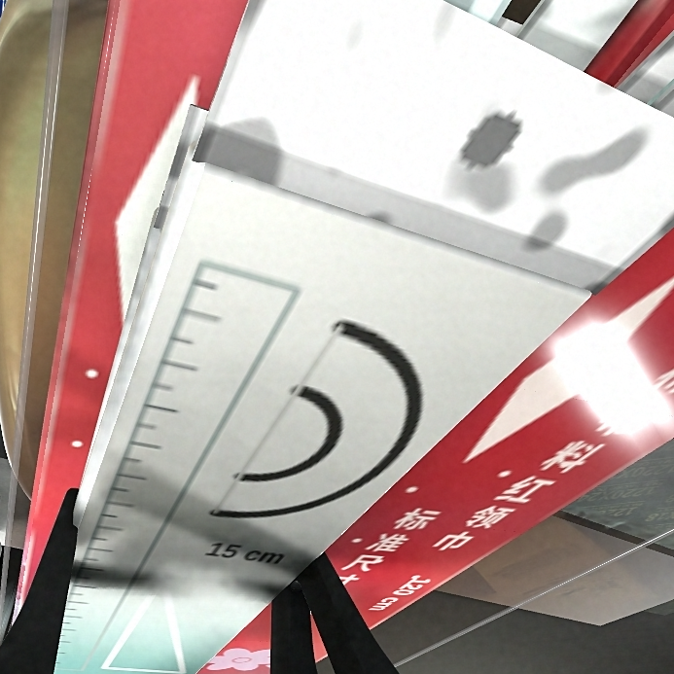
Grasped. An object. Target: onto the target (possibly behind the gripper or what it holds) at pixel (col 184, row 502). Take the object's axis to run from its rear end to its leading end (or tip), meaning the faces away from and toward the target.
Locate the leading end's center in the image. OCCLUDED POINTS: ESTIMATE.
(185, 537)
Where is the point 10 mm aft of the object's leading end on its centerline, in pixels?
(187, 573)
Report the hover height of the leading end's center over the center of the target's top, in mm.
15.5 mm
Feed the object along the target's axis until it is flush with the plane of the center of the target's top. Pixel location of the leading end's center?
(183, 487)
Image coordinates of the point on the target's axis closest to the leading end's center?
(186, 550)
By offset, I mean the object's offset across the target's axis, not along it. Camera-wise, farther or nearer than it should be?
Nearer
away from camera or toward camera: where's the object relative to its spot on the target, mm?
toward camera, 8.2 mm
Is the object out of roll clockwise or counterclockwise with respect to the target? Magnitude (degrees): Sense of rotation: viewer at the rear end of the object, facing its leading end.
Clockwise, 1.7°
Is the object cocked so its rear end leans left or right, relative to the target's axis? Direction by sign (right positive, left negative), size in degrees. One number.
0.7
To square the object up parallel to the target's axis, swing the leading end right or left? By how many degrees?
Right, 0.7°
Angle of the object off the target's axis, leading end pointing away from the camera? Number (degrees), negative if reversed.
2.2
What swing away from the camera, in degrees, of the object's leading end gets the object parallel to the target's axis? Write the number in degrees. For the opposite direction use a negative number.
-2.2
